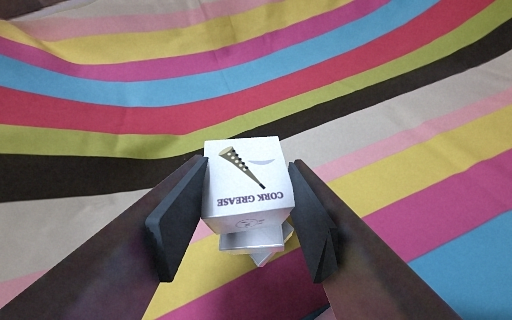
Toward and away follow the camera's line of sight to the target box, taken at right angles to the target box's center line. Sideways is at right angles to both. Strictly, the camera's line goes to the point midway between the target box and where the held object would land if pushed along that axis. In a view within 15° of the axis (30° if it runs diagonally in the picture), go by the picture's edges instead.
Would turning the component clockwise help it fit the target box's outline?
Yes.
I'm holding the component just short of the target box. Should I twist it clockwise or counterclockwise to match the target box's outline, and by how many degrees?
Clockwise, 6 degrees.
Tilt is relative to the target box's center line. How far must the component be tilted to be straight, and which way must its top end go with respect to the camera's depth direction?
6 degrees, top end away from the camera
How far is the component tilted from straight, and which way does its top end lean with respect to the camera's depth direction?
6 degrees, top end toward the camera
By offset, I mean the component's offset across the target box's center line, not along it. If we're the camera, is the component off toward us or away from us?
away from us
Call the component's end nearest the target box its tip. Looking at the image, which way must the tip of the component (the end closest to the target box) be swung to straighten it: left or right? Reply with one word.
right
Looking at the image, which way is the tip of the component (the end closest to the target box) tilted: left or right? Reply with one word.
left
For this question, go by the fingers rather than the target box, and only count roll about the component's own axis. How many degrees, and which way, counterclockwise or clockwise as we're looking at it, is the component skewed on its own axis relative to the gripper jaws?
9 degrees counterclockwise
